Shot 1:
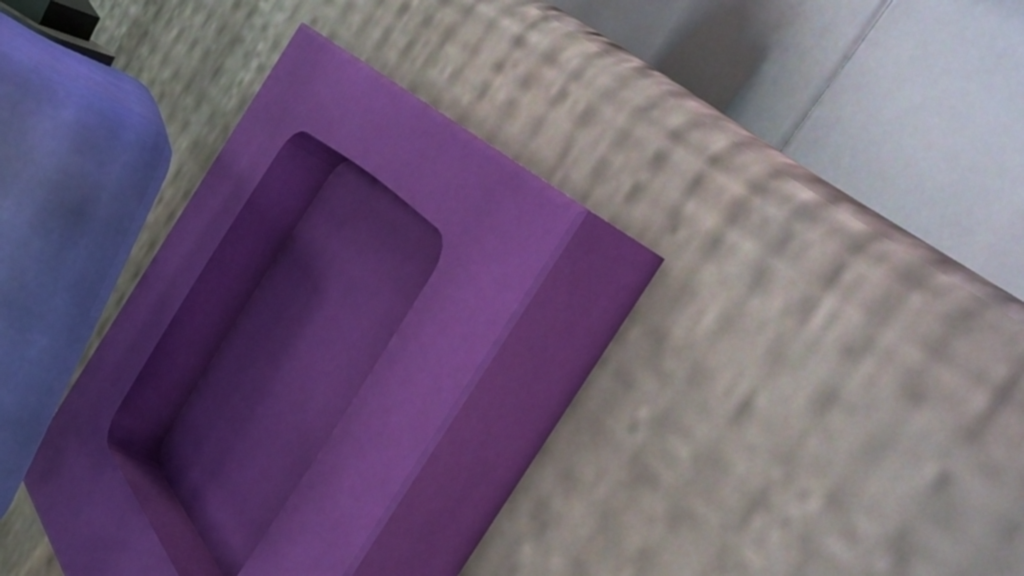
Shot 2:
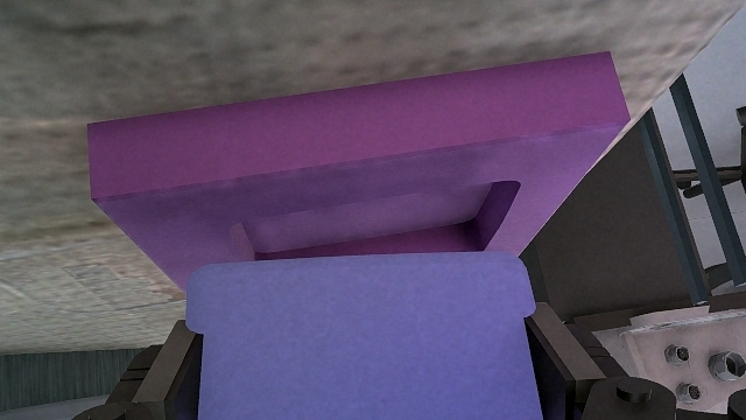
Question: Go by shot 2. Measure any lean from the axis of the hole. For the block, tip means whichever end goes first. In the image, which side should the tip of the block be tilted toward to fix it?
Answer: Left
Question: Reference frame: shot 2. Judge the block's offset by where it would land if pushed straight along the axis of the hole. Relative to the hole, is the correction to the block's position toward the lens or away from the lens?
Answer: Away from the lens
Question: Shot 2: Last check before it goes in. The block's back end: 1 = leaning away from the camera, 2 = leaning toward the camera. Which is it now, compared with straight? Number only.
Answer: 2
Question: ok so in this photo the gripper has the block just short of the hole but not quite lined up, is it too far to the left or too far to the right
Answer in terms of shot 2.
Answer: too far to the left
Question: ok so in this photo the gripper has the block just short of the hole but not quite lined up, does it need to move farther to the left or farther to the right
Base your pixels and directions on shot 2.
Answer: farther to the right
